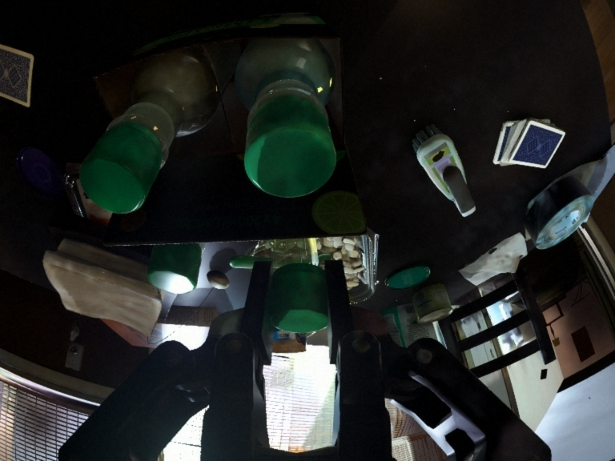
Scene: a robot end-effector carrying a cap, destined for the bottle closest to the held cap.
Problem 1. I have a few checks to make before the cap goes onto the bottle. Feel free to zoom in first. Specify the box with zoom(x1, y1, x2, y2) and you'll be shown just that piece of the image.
zoom(240, 250, 350, 360)
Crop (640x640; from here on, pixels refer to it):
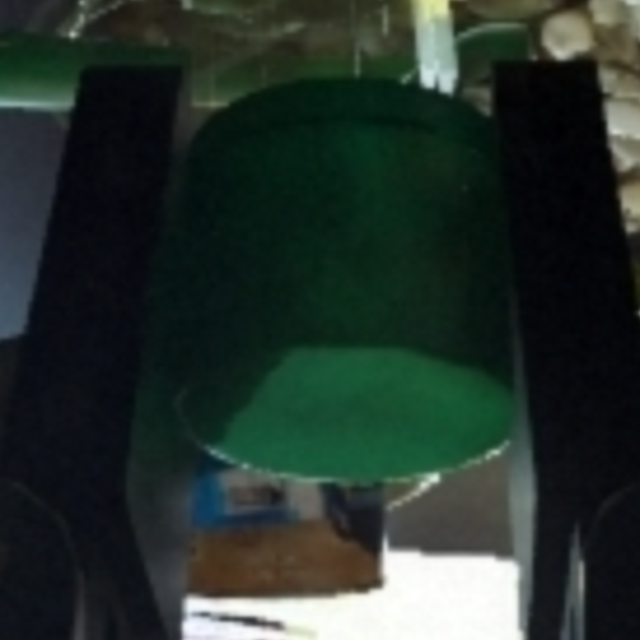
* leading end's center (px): [353, 175]
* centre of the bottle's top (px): [322, 100]
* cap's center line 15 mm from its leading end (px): [349, 357]
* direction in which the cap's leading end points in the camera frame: [0.00, -0.72, 0.70]
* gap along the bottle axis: 5 mm
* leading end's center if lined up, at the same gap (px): [327, 159]
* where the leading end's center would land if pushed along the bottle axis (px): [348, 117]
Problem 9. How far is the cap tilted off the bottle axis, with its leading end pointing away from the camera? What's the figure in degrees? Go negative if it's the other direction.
5
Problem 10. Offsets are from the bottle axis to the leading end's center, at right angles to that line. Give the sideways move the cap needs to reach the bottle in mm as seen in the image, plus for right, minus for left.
-2 mm
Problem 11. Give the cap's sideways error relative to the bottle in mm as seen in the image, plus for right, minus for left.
+2 mm
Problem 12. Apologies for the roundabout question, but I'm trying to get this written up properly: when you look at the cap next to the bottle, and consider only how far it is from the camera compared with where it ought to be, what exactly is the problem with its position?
It's too far from the camera
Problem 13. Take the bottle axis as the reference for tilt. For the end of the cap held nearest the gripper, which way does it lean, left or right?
left
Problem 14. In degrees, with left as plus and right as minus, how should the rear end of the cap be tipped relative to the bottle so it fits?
-5°
